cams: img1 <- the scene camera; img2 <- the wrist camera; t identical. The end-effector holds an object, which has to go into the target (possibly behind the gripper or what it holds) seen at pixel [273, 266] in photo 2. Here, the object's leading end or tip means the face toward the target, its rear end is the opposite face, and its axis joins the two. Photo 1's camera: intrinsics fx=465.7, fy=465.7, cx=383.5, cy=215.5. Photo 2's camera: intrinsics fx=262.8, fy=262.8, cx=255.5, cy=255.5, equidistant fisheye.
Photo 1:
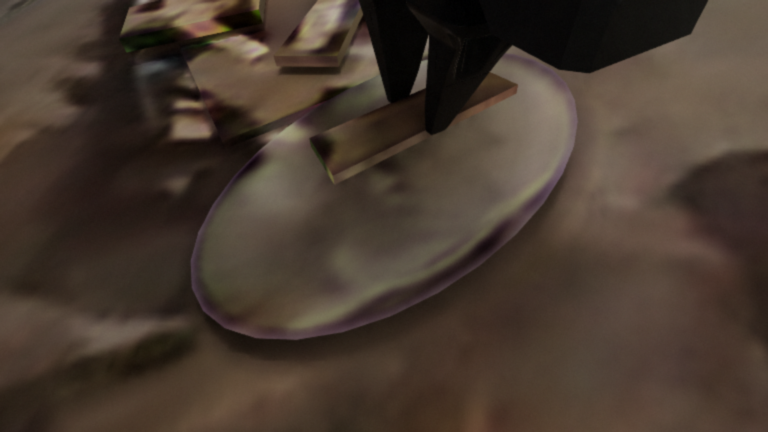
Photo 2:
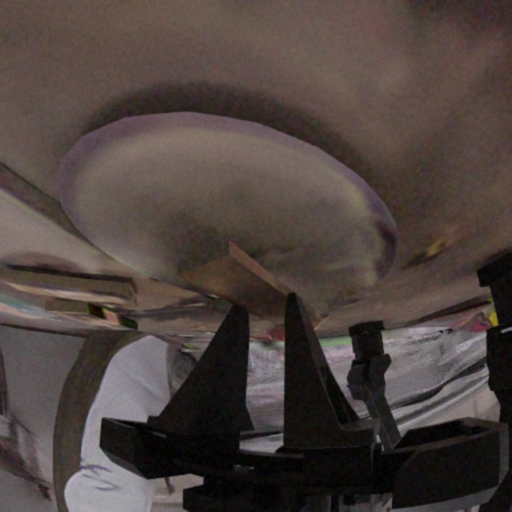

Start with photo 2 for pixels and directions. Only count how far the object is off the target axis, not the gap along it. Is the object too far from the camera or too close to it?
Too close to the camera, by 10.3 mm.
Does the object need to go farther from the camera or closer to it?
Farther from the camera, by 10.3 mm.
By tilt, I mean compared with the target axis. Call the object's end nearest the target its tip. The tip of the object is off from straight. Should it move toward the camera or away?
toward
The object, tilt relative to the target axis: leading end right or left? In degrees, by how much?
2° right
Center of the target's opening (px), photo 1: x=400, y=160
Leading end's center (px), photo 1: x=415, y=120
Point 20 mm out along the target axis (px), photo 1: x=398, y=132
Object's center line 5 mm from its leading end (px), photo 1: x=415, y=112
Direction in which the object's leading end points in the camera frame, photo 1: [0.04, 0.67, 0.74]
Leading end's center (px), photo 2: x=265, y=295
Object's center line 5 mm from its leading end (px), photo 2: x=266, y=304
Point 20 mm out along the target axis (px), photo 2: x=275, y=298
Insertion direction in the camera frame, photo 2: [-0.05, -0.91, 0.41]
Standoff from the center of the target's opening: 20.8 mm
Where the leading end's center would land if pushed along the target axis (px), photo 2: x=263, y=260
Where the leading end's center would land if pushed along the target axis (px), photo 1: x=416, y=150
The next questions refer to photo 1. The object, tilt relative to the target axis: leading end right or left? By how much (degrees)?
3° left
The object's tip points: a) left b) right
a
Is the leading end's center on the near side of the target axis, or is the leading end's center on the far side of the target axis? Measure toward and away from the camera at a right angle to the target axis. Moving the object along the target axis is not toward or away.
Far side
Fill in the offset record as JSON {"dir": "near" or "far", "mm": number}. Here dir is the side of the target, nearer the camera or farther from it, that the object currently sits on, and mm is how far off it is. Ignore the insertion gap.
{"dir": "far", "mm": 7.2}
